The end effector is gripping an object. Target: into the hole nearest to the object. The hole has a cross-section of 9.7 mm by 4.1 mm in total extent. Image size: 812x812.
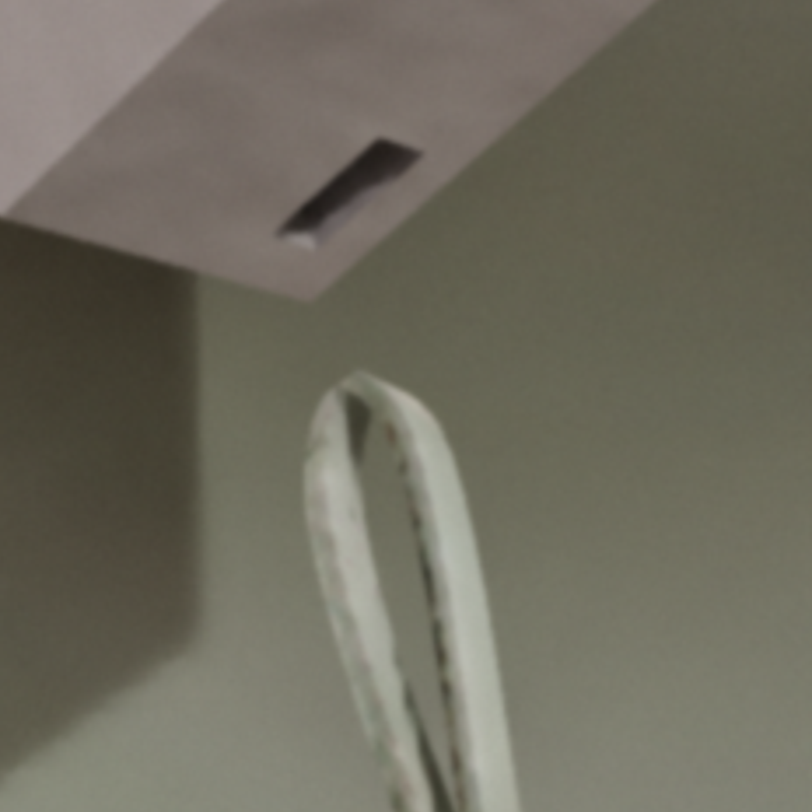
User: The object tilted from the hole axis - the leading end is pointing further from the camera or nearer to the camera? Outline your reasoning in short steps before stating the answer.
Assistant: If it were straight, the object would be seen about 61° from end-on
It's seen about 53° from end-on
Its back end leans 61 - 53 = 8° nearer to the camera, so its leading end points further from the camera
So: further
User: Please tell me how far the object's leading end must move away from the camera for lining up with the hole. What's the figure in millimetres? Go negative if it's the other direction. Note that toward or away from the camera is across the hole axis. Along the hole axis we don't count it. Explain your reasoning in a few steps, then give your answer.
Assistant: Leading end at [356, 394], hole at [347, 194]
Gap along the axis ≈ 16.1 mm
Pushed straight in, it lands at [261, 160]
Its miss has a component of 63.5 px nearer to the camera
Scale that way ≈ 9.58 px/mm
Offset = 63.5 / 9.58 = 6.6 mm
So: 6.6
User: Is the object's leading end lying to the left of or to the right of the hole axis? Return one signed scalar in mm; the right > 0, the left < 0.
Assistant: -3.8
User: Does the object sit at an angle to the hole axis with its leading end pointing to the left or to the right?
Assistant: right
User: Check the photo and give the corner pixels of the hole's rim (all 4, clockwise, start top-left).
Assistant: [269, 235], [379, 137], [425, 153], [316, 249]
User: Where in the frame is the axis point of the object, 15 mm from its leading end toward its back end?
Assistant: [410, 617]
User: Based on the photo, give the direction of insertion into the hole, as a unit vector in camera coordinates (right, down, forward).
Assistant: [-0.36, -0.87, 0.35]
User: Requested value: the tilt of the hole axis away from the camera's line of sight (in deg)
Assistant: 58
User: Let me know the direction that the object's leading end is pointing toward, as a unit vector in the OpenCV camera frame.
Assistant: [-0.23, -0.84, 0.49]
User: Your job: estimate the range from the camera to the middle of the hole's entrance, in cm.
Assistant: 17.5 cm
